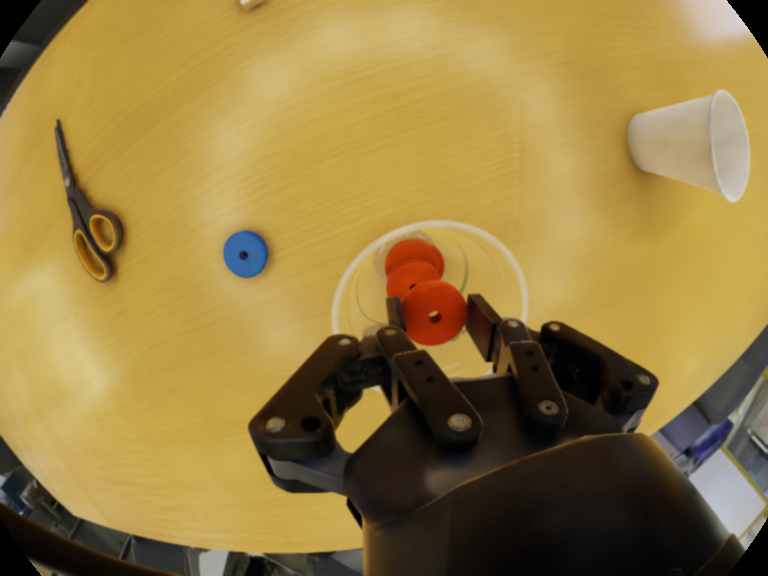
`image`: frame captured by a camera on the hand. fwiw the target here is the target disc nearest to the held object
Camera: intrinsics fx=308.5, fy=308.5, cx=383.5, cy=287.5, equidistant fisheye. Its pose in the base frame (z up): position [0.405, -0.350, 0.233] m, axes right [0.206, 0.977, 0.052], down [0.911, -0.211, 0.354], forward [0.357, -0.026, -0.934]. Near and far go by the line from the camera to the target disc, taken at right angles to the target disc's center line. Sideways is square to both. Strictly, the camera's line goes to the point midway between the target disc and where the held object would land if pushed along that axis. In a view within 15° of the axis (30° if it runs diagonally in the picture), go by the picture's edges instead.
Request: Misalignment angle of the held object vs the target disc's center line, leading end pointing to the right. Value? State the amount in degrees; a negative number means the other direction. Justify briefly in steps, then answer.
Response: Leading end at (431, 310)
10 mm back along its center line: (435, 318)
If it were straight, that would be at (435, 318)
The difference has a component of 0.1 px to the left
At about 1.84 px/mm, that's 0.1 / 1.84 = 0.1 mm
Its back end leans asin(0.1 / 10) = 1° that way, so its leading end points to the right
=> +1

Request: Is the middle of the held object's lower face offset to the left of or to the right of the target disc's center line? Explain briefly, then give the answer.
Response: Leading end at (431, 310), target disc at (414, 289)
Gap along the axis ≈ 34.9 mm
Pushed straight on, it lands at (421, 288)
Its miss has a component of 6.8 px to the right
Scale that way ≈ 1.48 px/mm
Offset = 6.8 / 1.48 = 4.6 mm
=> Right

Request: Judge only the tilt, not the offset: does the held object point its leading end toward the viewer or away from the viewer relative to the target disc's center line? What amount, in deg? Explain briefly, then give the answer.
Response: If it were straight, the held object would be seen about 28° from end-on
It's seen about 28° from end-on
Its back end leans 28 - 28 = 0°
=> 0°

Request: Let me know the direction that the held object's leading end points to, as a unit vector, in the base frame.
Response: [-0.01, 0.00, -1.00]

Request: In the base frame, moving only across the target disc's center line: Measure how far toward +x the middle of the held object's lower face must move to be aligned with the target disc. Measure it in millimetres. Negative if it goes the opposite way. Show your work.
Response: Move to the right ≈ -4.6 mm, along [-0.21, 0.98, 0.00]
Move away from the viewer ≈ -1.5 mm, along [0.98, 0.21, 0.00]
x: -4.6 × -0.21 + -1.5 × 0.98 = -0.5 mm
=> -0.5

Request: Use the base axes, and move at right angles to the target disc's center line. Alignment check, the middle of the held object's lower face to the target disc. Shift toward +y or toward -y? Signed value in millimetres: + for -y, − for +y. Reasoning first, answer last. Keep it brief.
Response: Move to the right ≈ -4.6 mm, along [-0.21, 0.98, 0.00]
Move away from the viewer ≈ -1.5 mm, along [0.98, 0.21, 0.00]
y: -4.6 × 0.98 + -1.5 × 0.21 = -4.8 mm
=> +4.8

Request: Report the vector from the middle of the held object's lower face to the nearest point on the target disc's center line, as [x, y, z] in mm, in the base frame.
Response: [-0.5, -4.8, 0.0]

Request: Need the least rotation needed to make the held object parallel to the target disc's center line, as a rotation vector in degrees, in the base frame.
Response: [0, -1, 0]
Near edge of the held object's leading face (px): (419, 282)
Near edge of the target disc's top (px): (404, 264)
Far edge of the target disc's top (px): (424, 312)
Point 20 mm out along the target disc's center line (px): (419, 301)
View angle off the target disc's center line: 23°
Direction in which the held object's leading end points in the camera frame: [-0.05, -0.36, 0.93]
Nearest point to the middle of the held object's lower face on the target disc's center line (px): (423, 311)
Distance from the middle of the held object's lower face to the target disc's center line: 4.8 mm
